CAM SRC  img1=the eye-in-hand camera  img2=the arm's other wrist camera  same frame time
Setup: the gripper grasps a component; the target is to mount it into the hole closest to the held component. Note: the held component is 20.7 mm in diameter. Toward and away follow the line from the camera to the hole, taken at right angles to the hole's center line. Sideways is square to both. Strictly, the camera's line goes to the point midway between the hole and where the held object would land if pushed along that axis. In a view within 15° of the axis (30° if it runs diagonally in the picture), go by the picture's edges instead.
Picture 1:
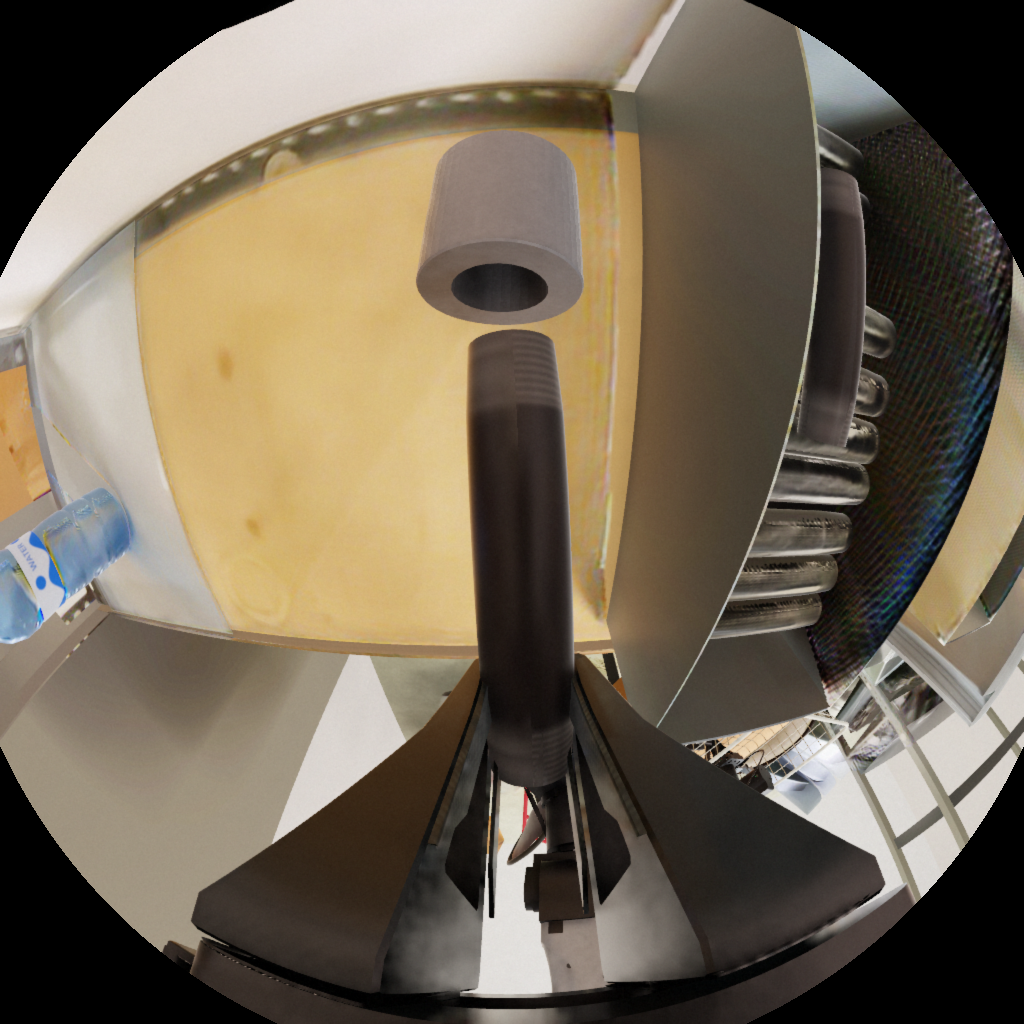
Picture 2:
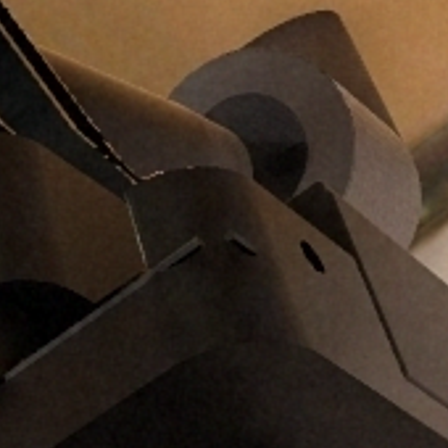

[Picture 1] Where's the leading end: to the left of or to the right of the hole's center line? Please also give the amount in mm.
right, 3 mm
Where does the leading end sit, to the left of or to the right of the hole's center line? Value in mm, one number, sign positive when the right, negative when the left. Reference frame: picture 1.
3
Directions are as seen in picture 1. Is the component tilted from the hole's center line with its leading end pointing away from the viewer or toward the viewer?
away
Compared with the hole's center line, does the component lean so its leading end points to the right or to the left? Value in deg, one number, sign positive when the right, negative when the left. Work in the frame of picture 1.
-4
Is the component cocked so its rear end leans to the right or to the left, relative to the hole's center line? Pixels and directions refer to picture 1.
right
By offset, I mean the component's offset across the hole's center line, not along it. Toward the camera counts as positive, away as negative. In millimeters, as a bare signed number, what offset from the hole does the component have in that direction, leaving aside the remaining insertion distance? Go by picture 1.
8
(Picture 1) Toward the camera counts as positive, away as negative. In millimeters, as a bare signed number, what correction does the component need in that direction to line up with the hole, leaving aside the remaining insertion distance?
-8
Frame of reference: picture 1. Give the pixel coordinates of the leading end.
(511, 348)
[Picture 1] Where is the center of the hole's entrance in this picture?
(499, 290)
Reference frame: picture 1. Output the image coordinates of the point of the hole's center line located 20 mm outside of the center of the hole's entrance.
(496, 358)
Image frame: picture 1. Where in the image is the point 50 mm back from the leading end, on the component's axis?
(522, 577)
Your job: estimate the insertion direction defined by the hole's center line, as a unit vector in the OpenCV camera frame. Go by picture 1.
[0.03, -1.00, -0.02]
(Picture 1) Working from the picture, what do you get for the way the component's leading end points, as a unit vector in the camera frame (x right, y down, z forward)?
[-0.05, -1.00, 0.01]
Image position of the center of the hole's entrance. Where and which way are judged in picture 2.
(244, 157)
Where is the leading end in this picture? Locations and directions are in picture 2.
(201, 179)
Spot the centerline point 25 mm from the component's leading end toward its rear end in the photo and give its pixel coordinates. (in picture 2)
(127, 154)
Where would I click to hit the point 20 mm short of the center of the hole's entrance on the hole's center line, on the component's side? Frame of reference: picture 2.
(200, 130)
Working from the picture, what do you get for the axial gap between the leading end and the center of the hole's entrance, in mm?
21 mm
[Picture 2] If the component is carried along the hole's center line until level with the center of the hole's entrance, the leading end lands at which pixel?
(247, 203)
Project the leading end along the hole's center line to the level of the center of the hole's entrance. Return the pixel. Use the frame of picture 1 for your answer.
(513, 273)
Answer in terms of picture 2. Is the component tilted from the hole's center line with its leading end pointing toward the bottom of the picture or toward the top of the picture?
up
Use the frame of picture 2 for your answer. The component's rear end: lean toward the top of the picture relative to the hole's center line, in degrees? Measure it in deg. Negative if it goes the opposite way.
-5
